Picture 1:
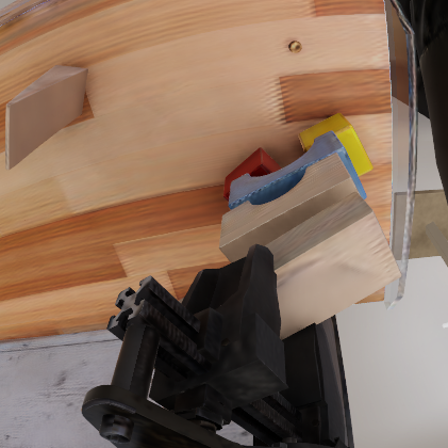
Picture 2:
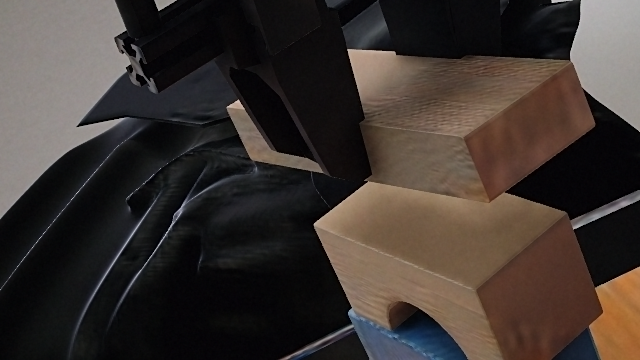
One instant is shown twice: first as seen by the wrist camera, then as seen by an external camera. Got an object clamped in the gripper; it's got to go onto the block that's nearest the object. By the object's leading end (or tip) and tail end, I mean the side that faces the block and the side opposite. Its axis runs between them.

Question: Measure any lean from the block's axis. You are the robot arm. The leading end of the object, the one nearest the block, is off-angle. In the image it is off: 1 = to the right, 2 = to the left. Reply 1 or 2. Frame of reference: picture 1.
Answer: 2
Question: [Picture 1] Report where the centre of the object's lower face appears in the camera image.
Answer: (259, 289)
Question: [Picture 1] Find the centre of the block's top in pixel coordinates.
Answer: (299, 240)
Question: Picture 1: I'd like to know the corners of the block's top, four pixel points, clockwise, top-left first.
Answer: (217, 248), (351, 176), (380, 234), (255, 294)
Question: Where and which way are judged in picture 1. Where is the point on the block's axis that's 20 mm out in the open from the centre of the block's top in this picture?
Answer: (305, 269)
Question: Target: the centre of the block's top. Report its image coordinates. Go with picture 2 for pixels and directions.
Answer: (433, 217)
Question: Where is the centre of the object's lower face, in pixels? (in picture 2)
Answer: (407, 145)
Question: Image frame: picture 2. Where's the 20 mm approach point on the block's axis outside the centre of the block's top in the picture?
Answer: (403, 147)
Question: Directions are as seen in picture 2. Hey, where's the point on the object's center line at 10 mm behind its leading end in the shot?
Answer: (389, 104)
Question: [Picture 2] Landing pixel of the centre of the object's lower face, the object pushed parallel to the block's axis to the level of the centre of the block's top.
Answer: (451, 253)
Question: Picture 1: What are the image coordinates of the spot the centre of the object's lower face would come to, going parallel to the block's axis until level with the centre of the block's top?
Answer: (258, 243)
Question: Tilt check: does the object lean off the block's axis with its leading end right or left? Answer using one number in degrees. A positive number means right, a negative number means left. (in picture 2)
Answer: 0
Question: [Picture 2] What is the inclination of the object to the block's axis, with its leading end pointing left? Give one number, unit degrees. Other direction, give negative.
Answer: 0
